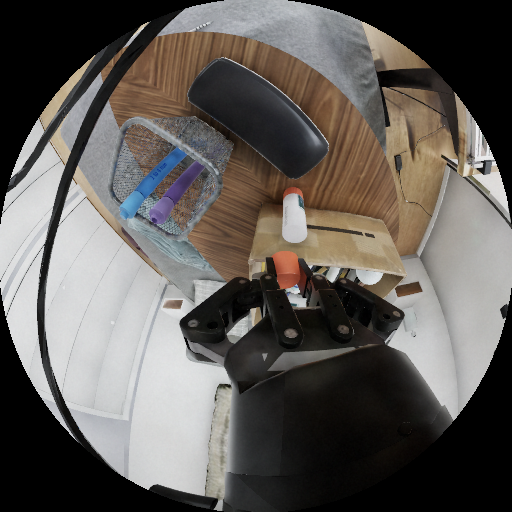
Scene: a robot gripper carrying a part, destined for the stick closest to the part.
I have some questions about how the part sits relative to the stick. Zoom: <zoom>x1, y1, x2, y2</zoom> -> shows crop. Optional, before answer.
<zoom>230, 190, 330, 290</zoom>
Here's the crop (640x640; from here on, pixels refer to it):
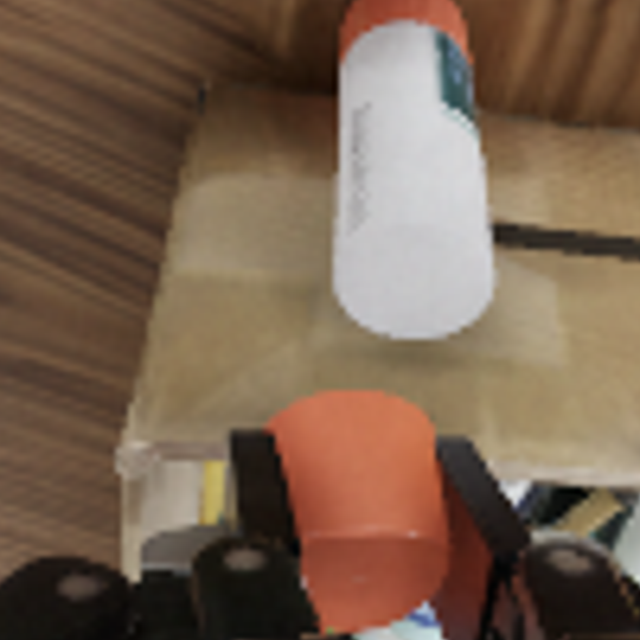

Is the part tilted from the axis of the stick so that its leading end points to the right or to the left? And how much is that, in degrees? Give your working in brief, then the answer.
Leading end at (346, 449)
20 mm back along its center line: (355, 559)
If it were straight, that would be at (341, 560)
The difference has a component of 14.6 px to the right
At about 7.01 px/mm, that's 14.6 / 7.01 = 2.1 mm
Its back end leans asin(2.1 / 20) = 6° that way, so its leading end points to the left
Answer: left, 6 degrees

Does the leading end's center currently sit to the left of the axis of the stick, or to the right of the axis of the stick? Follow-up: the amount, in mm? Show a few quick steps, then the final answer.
Leading end at (346, 449), stick at (414, 283)
Gap along the axis ≈ 27.6 mm
Pushed straight on, it lands at (351, 321)
Its miss has a component of 63.1 px to the left
Scale that way ≈ 6.02 px/mm
Offset = 63.1 / 6.02 = 10.5 mm
Answer: left, 10.5 mm

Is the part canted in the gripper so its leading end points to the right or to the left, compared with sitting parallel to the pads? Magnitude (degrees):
right, 2 degrees

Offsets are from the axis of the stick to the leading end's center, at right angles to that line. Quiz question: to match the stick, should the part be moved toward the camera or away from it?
Toward it

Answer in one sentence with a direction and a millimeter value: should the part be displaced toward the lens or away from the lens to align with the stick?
It should be displaced 8.9 mm toward the lens.
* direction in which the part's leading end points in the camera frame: [0.03, -0.76, 0.65]
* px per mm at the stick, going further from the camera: 4.5
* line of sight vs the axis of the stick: 43 degrees
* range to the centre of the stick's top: 18.6 cm
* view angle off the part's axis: 51 degrees
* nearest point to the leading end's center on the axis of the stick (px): (417, 413)
